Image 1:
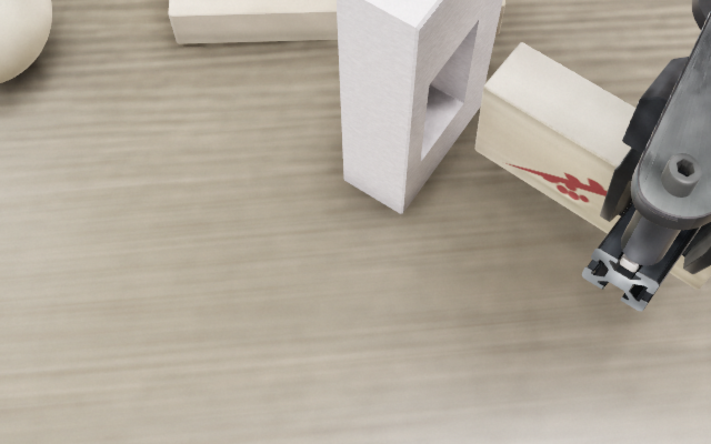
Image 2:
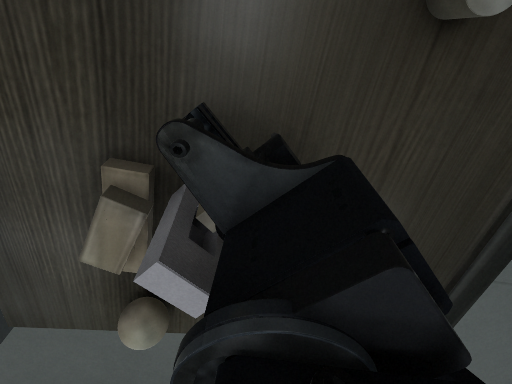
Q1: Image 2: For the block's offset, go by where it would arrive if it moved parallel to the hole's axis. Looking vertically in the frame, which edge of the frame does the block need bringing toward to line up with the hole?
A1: The bottom edge
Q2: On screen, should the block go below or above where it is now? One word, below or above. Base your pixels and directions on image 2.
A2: below
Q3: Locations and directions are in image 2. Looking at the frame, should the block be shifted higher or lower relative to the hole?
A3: Lower
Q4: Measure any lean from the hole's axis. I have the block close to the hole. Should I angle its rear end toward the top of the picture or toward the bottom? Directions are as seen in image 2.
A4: Top
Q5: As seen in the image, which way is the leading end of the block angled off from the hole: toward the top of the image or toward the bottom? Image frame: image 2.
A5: top
